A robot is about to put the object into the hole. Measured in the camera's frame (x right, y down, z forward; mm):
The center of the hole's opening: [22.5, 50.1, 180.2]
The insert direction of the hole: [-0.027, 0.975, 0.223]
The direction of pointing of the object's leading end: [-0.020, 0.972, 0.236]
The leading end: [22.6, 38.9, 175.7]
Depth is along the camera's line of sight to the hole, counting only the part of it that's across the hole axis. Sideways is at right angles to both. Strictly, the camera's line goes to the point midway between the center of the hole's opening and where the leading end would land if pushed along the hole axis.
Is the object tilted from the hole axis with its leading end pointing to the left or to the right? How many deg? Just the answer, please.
0°
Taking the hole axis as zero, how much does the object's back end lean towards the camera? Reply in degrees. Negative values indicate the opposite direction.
1
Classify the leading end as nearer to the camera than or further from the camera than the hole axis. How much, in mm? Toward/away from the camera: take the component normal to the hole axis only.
2.0 mm nearer
